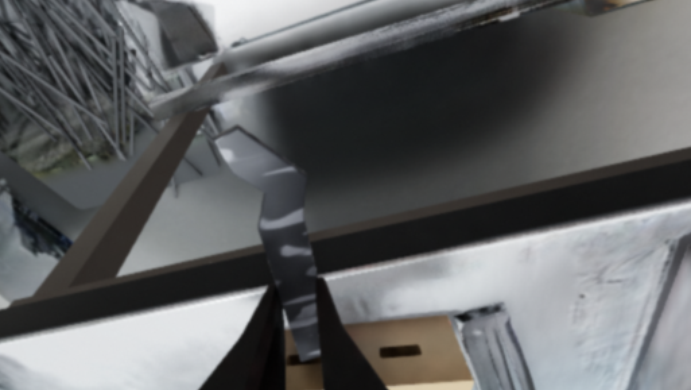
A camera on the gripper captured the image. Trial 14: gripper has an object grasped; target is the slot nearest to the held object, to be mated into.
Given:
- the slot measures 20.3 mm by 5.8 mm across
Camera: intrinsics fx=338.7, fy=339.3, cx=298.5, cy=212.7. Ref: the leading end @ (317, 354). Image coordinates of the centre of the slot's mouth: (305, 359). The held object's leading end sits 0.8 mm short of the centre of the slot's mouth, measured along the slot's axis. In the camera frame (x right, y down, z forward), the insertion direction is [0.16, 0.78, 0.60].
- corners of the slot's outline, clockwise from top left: (286, 355), (325, 352), (325, 362), (286, 366)
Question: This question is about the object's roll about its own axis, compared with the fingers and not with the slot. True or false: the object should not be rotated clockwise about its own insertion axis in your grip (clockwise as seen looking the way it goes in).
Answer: False
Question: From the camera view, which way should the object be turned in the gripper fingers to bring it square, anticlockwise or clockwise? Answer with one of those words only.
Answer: clockwise
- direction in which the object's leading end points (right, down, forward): [0.18, 0.78, 0.60]
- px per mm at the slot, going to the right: 1.9
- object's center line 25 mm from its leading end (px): (309, 326)
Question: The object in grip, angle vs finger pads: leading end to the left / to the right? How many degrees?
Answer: 0.2° left
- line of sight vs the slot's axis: 30.2°
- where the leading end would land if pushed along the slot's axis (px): (317, 355)
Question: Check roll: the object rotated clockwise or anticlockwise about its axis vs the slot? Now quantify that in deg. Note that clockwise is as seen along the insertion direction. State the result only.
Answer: 11.5° anticlockwise
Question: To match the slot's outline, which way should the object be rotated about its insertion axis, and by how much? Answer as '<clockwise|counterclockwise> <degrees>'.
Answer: clockwise 11.5
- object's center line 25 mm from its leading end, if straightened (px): (310, 326)
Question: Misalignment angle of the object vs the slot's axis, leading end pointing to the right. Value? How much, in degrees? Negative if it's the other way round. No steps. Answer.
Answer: +0.8
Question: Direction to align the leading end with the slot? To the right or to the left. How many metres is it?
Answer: 0.0061 m left
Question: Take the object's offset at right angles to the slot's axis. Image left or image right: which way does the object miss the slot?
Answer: Image right
